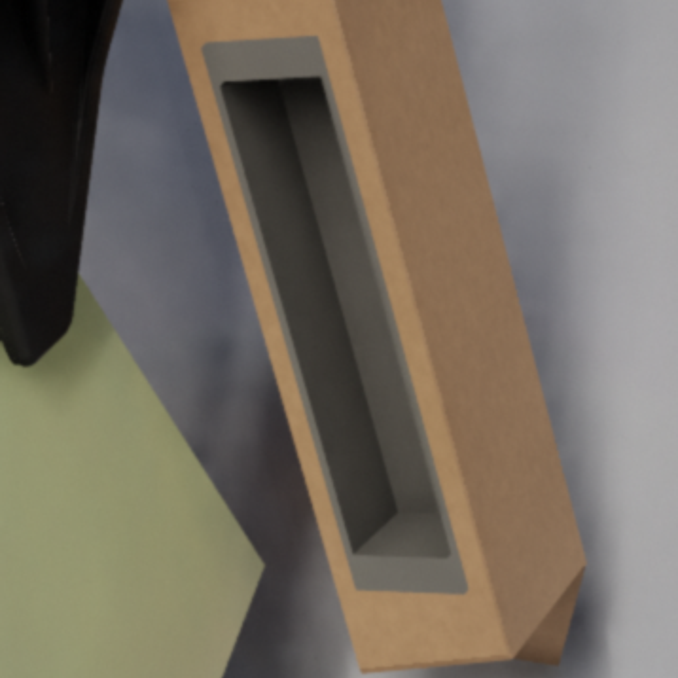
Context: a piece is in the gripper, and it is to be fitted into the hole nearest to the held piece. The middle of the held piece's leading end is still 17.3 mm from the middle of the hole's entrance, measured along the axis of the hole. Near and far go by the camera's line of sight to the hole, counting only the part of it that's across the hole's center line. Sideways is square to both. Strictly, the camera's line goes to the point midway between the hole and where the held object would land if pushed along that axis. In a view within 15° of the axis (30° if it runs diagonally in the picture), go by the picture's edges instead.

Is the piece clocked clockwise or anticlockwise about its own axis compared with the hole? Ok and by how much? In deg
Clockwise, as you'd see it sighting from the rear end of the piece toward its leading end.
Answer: 0 degrees
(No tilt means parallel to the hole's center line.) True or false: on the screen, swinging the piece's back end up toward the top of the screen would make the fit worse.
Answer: False
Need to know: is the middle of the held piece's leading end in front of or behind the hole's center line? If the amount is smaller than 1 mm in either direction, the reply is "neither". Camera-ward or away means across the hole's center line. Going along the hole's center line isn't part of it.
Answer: Behind
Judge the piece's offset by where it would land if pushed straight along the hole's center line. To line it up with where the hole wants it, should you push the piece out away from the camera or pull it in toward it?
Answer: Pull in
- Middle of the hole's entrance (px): [337, 324]
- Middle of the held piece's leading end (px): [111, 395]
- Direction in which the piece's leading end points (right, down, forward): [0.16, -0.63, 0.76]
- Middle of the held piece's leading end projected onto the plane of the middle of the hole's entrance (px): [172, 359]
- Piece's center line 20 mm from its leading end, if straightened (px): [31, 443]
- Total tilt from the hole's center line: 24 degrees
